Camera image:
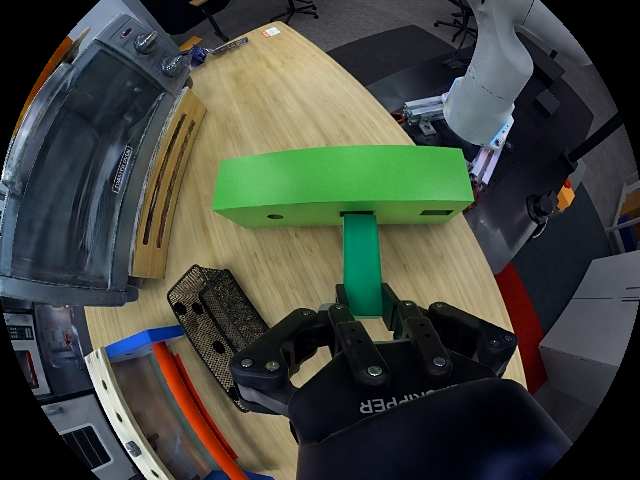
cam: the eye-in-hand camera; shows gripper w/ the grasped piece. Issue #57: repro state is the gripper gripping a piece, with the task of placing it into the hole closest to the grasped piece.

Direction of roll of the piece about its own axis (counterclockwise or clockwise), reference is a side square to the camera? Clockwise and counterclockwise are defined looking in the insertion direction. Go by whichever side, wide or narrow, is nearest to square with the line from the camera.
Clockwise

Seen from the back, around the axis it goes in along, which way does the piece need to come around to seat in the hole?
Counterclockwise

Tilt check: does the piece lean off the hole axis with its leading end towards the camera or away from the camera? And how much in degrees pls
20.3° away

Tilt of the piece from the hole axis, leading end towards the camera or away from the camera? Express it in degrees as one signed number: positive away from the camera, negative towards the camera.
20.3

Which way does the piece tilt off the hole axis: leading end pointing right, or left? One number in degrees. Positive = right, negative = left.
-0.8
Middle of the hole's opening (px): (356, 213)
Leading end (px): (359, 218)
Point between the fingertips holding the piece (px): (360, 294)
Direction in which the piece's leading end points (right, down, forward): [0.05, -0.85, 0.52]
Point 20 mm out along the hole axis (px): (357, 234)
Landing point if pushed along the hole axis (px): (359, 213)
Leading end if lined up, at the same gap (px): (356, 218)
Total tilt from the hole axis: 20.3°
